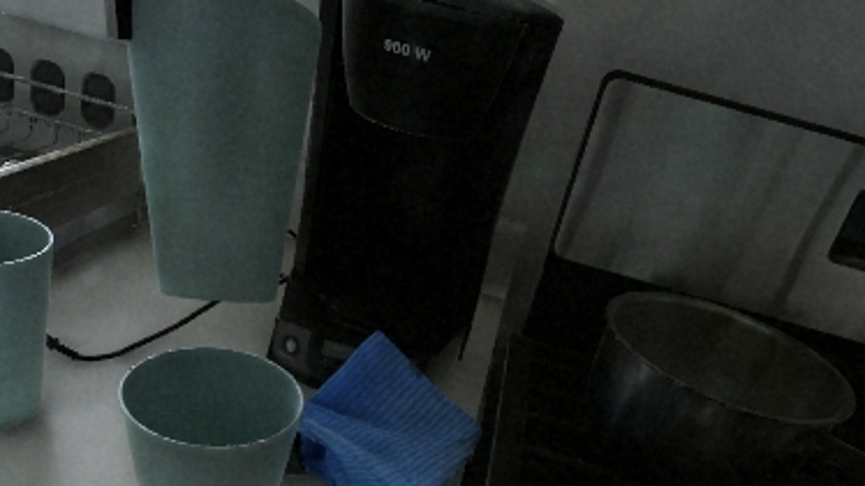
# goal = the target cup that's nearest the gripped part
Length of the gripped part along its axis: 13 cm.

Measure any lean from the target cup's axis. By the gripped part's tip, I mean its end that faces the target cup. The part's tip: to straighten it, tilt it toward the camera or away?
Away, by 24°.
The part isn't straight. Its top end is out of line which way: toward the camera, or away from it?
away
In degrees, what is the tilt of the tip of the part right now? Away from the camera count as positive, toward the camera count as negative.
-24°
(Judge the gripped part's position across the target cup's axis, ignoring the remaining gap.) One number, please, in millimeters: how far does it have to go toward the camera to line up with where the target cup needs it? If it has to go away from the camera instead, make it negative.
+26.3 mm
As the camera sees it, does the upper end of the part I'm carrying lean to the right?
No
